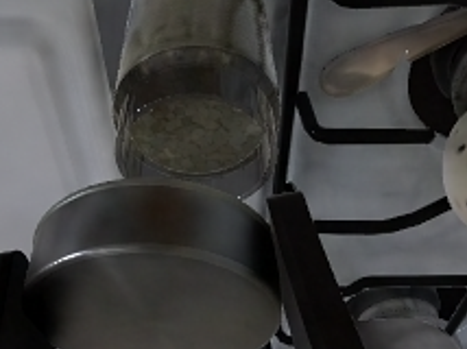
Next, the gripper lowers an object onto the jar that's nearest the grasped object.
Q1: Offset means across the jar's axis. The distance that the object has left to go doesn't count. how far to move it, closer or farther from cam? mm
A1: farther, 5.1 mm
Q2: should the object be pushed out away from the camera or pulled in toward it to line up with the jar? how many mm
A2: pushed out away from the camera, 5.1 mm
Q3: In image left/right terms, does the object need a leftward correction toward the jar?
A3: No
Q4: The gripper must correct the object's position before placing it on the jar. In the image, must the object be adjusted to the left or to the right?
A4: To the right
